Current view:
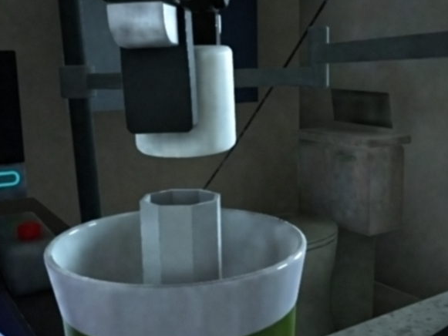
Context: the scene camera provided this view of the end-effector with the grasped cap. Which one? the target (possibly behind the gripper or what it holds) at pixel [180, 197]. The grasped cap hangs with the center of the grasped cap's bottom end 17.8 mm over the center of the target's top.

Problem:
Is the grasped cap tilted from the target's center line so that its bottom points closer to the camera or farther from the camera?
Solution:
farther
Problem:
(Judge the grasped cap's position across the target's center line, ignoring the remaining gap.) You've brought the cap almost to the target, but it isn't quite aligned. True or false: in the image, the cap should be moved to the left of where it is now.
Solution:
True
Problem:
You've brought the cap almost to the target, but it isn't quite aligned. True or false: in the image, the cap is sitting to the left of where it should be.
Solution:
False
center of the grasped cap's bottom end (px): (186, 147)
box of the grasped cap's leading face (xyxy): [137, 138, 235, 158]
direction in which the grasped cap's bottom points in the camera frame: [0.03, 0.97, 0.24]
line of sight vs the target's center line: 77.3°
